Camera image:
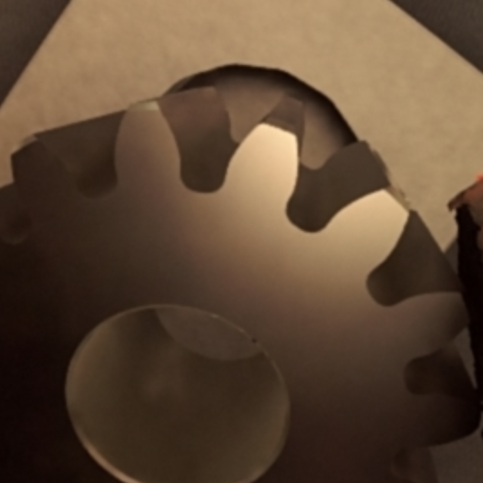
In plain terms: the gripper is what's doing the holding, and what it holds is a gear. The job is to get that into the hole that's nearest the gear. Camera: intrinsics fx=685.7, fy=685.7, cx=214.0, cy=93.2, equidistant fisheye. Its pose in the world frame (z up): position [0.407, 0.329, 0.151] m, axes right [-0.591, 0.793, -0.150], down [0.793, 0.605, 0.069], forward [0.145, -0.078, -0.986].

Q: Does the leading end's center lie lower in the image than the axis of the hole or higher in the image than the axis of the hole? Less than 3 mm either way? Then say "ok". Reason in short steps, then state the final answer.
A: Leading end at [224, 292], hole at [241, 189]
Gap along the axis ≈ 58.6 mm
Pushed straight in, it lands at [267, 182]
Its miss has a component of 8.4 px toward the top of the picture
Scale that way ≈ 5.24 px/mm
Offset = 8.4 / 5.24 = 1.6 mm
Answer: ok
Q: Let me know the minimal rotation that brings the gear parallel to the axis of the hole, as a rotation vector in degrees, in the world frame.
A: [-1, 1, 0]
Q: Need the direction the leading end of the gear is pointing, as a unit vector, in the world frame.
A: [0.02, 0.01, -1.00]
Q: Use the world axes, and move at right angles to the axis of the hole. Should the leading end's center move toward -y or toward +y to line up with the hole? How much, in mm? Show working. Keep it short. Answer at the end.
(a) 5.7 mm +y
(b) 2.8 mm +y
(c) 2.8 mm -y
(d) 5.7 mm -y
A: Move to the right ≈ -4.7 mm, along [-0.60, 0.80, 0.00]
Move toward the bottom of the picture ≈ 1.6 mm, along [0.80, 0.60, 0.00]
y: -4.7 × 0.8 + 1.6 × 0.6 = -2.8 mm
Answer: c
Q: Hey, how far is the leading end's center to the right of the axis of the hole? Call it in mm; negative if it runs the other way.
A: 4.7
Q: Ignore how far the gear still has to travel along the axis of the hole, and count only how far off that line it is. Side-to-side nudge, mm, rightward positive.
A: -4.7 mm
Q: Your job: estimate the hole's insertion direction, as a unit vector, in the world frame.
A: [0.00, 0.00, -1.00]
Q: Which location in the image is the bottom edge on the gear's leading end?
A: [222, 463]
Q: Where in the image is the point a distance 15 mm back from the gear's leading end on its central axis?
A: [199, 350]
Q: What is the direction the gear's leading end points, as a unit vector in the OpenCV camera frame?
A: [0.15, -0.05, 0.99]
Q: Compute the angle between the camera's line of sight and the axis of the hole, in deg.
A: 14°
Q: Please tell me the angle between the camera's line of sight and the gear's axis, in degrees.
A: 21°
